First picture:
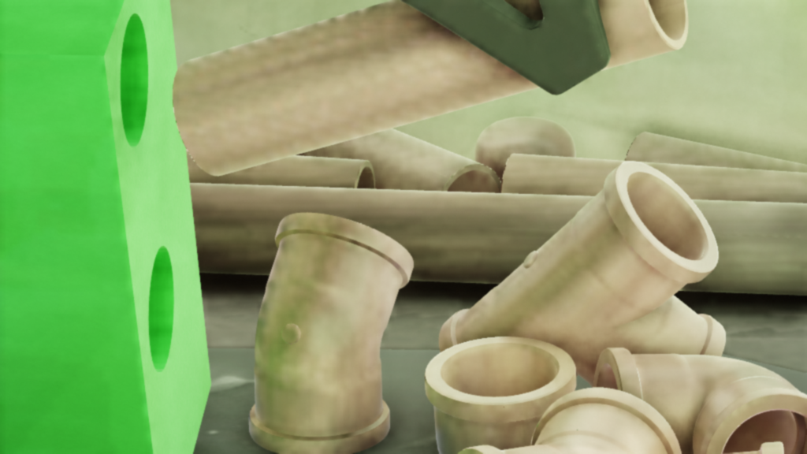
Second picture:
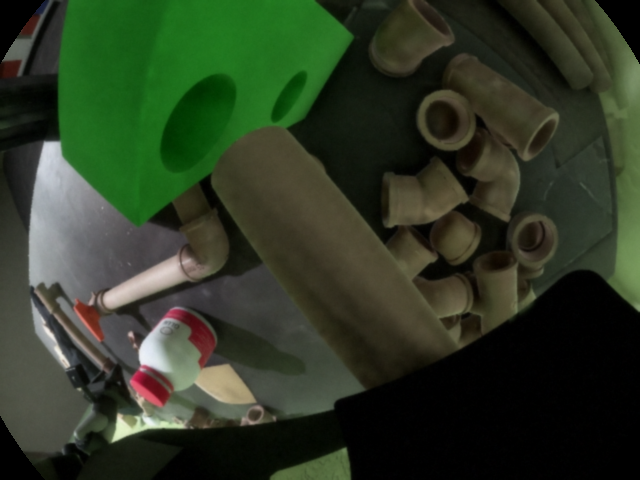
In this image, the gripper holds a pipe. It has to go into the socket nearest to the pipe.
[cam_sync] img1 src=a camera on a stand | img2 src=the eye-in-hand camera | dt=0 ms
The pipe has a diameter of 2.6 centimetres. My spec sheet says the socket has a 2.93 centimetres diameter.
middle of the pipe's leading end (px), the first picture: (203, 118)
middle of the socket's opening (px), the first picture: (134, 80)
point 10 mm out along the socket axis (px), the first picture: (179, 81)
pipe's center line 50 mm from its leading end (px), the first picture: (405, 60)
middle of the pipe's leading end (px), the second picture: (252, 161)
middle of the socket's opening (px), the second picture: (201, 124)
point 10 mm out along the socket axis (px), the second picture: (230, 141)
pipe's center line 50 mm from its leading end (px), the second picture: (367, 310)
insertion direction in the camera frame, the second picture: [-0.83, -0.54, -0.12]
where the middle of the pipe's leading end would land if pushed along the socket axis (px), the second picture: (209, 135)
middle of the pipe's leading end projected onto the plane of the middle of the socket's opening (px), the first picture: (132, 116)

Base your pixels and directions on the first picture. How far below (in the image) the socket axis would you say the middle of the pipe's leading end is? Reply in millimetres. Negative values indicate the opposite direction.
8.0

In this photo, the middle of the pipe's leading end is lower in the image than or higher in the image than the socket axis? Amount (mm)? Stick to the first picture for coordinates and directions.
lower, 8.0 mm

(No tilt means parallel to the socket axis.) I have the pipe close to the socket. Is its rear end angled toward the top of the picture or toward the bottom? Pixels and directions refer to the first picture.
Top

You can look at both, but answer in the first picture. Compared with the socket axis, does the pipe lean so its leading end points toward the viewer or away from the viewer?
away

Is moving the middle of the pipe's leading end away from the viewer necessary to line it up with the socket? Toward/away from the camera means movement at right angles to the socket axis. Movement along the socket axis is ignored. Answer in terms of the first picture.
yes

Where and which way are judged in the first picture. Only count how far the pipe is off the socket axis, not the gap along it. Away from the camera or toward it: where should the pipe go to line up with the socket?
Away from it
